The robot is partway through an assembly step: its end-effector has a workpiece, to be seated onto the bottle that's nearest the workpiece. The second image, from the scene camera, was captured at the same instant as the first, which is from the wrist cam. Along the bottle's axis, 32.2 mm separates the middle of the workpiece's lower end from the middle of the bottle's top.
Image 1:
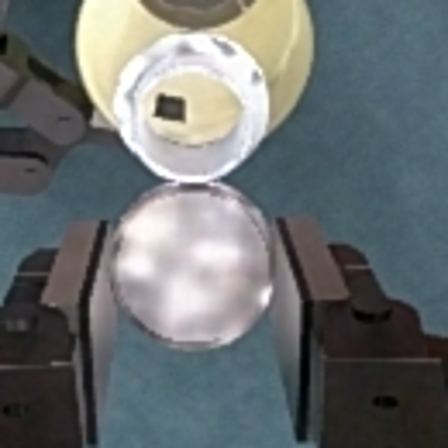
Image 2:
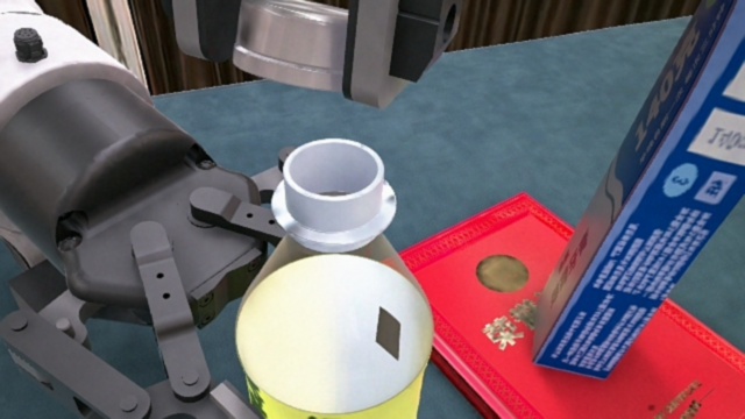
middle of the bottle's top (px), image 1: (191, 125)
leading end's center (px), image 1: (192, 259)
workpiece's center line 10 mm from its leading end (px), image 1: (192, 266)
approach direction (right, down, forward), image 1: [0.02, -0.35, 0.94]
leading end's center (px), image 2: (305, 73)
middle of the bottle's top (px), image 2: (333, 166)
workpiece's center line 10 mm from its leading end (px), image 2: (313, 20)
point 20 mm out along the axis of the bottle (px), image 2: (333, 96)
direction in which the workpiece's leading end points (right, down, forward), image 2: [-0.19, 0.91, 0.37]
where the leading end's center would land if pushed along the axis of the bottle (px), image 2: (310, 197)
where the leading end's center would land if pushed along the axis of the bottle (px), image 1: (193, 185)
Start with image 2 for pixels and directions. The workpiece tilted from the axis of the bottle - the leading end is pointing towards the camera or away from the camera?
towards
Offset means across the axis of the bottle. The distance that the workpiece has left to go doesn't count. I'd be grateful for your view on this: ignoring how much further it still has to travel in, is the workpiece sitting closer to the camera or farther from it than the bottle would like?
closer
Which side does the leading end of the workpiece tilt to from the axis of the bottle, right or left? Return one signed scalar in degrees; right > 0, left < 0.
-10
